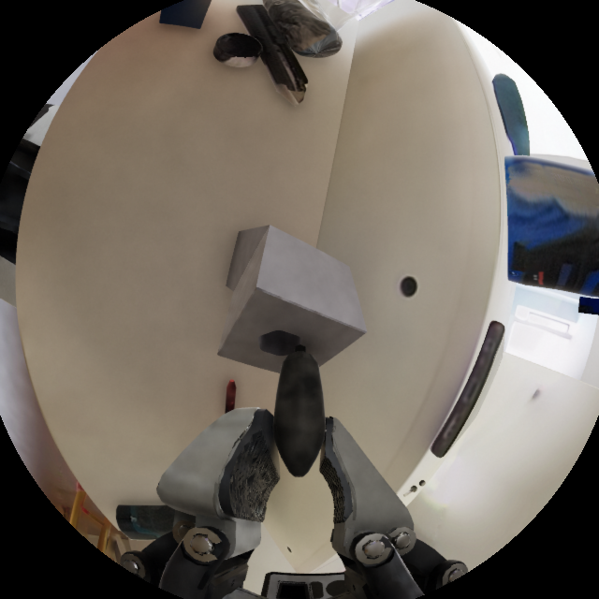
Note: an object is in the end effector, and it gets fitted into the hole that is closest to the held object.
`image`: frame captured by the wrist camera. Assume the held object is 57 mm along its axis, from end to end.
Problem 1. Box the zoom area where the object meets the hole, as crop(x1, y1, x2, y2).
crop(200, 300, 400, 500)
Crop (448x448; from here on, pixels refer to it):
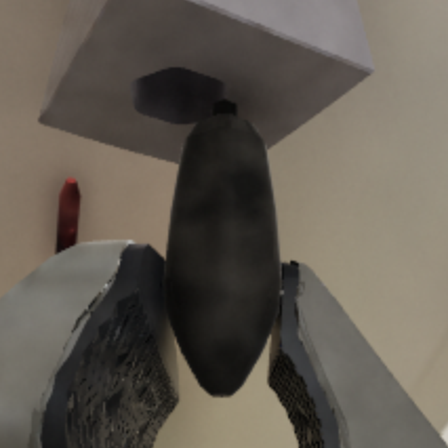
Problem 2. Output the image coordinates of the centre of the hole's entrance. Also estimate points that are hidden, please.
(179, 98)
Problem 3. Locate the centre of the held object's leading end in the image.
(224, 108)
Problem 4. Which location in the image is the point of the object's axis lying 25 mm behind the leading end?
(223, 213)
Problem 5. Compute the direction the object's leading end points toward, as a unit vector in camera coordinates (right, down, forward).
[0.01, -0.57, 0.82]
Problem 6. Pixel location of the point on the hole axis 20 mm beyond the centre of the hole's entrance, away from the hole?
(174, 189)
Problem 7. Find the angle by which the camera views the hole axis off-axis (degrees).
57
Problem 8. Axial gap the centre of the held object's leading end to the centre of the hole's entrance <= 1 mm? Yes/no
yes
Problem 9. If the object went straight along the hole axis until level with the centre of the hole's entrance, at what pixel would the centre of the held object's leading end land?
(224, 104)
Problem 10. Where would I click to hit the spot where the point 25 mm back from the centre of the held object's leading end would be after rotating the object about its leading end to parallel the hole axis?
(226, 223)
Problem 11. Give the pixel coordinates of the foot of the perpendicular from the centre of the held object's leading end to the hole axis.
(178, 102)
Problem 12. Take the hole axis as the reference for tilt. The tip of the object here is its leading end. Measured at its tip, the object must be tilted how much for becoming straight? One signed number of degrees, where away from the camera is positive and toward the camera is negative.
-10°
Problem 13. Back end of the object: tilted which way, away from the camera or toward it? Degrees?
Toward the camera, 10°
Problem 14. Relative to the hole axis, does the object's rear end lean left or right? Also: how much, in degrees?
2 deg left
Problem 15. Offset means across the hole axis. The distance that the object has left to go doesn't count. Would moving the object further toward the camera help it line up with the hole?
Yes
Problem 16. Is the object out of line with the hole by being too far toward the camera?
No
